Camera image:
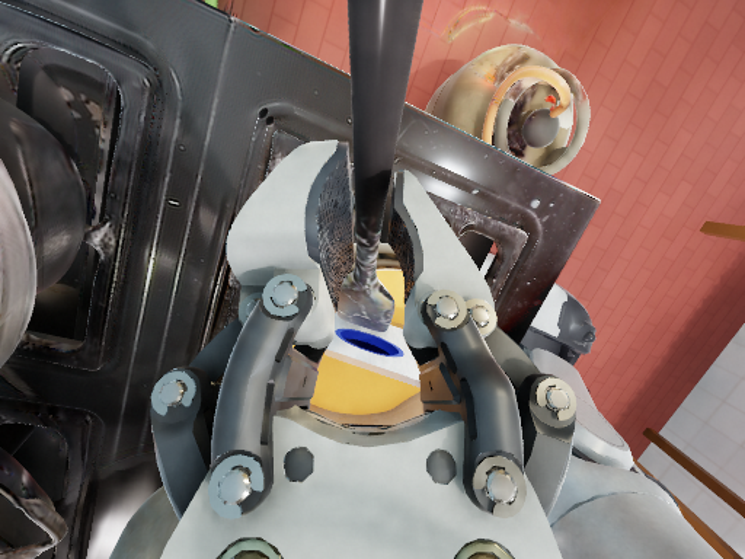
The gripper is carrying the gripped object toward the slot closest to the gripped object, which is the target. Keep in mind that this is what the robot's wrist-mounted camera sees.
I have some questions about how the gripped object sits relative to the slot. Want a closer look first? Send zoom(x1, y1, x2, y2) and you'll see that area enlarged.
zoom(250, 200, 460, 410)
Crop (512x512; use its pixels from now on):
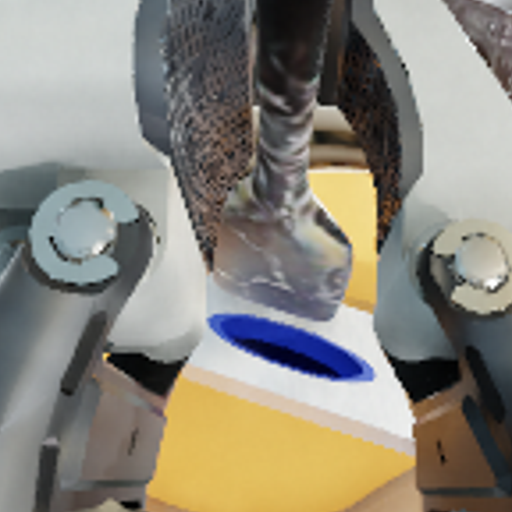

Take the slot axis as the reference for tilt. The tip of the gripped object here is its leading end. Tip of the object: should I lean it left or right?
Left.

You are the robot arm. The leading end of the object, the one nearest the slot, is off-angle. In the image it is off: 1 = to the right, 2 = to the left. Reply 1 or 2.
1

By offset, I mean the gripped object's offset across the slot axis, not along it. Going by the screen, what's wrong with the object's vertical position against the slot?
It's high

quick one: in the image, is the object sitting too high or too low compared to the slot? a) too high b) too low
a

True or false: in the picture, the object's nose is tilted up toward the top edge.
False

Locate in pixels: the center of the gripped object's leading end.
(271, 308)

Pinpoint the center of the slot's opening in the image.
(291, 347)

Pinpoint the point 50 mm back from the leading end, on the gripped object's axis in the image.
(277, 232)

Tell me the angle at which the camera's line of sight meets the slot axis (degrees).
9°

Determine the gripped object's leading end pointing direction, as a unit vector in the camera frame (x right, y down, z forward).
[-0.06, 0.50, 0.86]

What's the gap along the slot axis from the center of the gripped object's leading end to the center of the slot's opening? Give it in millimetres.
Can't tell exactly when looking along the axis: about 0 to 10 mm. A side view would help.

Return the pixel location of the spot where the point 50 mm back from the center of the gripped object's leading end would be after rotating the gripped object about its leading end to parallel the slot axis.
(284, 267)

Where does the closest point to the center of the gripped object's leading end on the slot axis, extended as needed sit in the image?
(291, 346)

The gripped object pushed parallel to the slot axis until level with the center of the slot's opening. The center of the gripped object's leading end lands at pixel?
(271, 309)
